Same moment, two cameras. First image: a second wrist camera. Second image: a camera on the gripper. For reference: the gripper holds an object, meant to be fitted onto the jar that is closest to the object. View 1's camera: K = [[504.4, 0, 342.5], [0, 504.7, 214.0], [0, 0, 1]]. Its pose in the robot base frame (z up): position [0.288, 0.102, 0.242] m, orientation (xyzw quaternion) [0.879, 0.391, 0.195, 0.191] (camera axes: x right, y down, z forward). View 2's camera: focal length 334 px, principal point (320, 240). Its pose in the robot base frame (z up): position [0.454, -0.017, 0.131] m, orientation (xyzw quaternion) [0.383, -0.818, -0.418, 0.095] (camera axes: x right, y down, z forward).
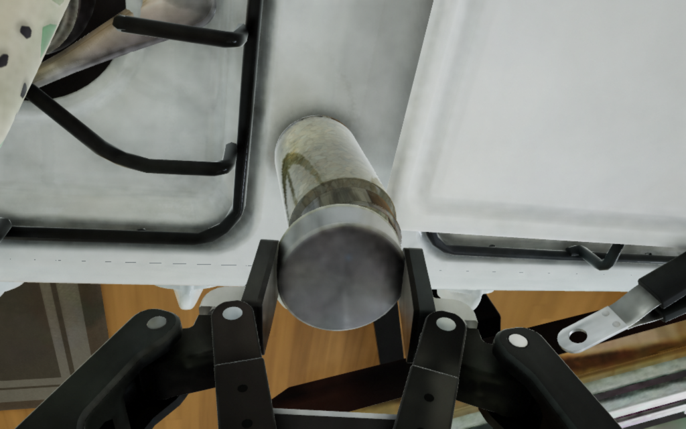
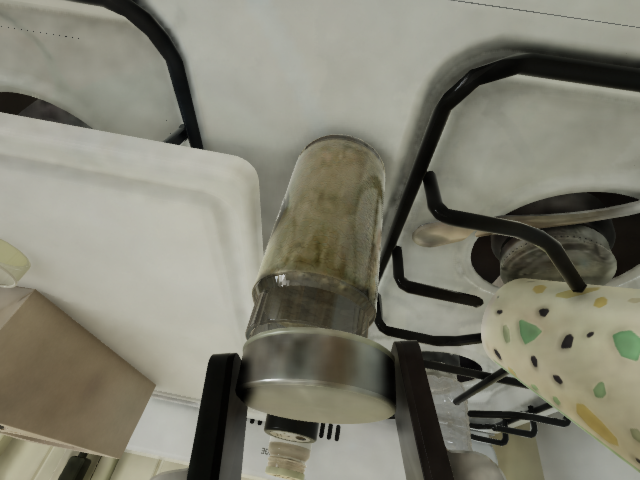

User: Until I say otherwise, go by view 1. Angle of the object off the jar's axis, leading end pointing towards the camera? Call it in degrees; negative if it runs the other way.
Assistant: -2.9
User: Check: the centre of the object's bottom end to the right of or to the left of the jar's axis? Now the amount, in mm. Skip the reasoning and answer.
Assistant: 6 mm left
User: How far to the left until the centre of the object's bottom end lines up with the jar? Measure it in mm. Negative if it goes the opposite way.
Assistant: -6
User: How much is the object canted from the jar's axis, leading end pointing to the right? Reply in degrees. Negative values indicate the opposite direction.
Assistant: 3.5
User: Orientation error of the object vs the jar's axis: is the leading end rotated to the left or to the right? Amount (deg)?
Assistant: 3.5° right
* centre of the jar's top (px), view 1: (351, 247)
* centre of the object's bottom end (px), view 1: (338, 259)
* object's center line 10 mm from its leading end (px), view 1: (342, 274)
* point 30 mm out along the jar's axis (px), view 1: (371, 299)
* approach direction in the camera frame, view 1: [-0.19, -0.49, 0.85]
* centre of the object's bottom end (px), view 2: (318, 358)
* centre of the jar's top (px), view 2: (304, 349)
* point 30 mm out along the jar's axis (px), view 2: (282, 461)
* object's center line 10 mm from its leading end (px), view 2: (315, 393)
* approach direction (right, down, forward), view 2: [0.17, -0.76, 0.63]
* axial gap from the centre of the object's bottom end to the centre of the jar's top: 3 mm
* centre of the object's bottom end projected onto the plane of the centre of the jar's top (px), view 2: (320, 348)
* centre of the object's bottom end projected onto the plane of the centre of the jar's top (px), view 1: (337, 254)
